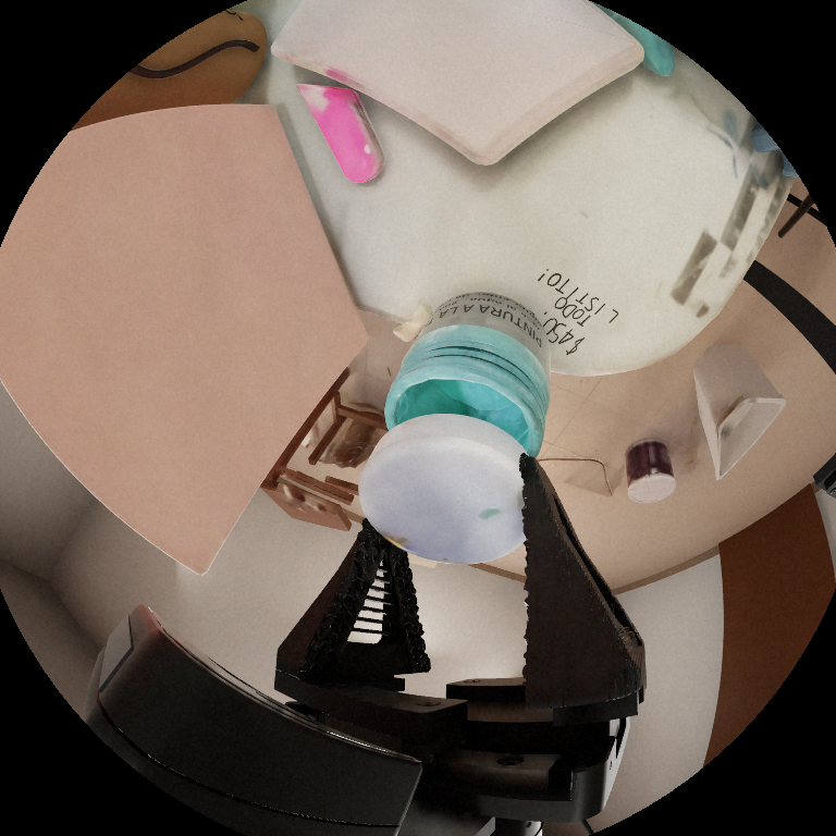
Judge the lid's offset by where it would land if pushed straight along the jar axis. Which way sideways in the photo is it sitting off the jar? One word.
right
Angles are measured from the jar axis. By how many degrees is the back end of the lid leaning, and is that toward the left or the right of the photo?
4°, toward the right.
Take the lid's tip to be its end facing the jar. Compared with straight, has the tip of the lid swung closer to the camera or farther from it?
farther
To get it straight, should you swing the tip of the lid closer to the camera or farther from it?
closer
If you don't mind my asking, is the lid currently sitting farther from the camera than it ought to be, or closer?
farther
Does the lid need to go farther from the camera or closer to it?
Closer to the camera, by 11.3 mm.
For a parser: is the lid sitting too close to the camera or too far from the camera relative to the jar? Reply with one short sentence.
It is too far from the camera.
